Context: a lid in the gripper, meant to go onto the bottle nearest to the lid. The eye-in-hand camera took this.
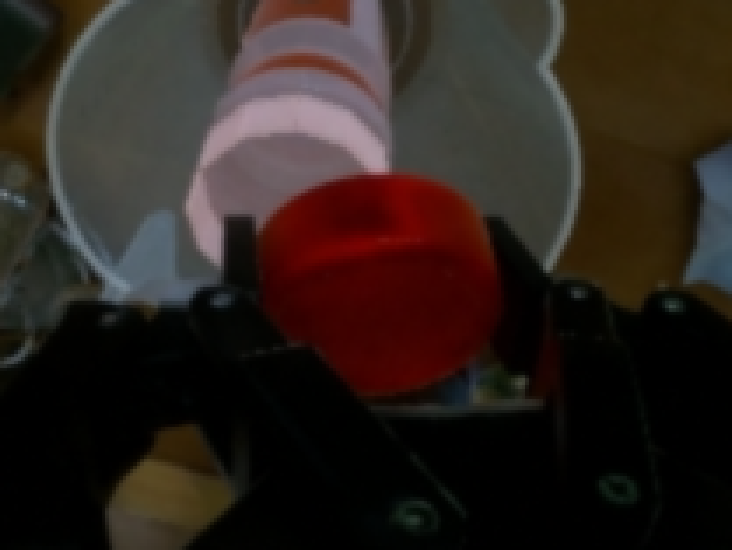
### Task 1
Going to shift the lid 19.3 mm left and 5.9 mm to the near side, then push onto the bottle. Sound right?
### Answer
Not yet. Tilt the lid's rear end 6° left and 9° to the near side, pivoting on its leading end. Then make that move, and push it straight on.
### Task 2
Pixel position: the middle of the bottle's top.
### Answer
(288, 218)
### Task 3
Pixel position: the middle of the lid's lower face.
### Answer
(370, 262)
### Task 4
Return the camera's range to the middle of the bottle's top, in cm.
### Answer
16.5 cm
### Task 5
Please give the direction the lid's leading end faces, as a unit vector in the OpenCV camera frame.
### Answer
[0.01, -0.68, 0.73]
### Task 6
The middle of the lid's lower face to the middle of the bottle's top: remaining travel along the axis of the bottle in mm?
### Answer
6.8 mm
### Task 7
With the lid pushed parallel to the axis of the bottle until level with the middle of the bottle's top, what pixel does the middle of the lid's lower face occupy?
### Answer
(370, 244)
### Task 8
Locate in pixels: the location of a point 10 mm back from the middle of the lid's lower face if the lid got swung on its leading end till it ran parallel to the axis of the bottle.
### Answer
(370, 291)
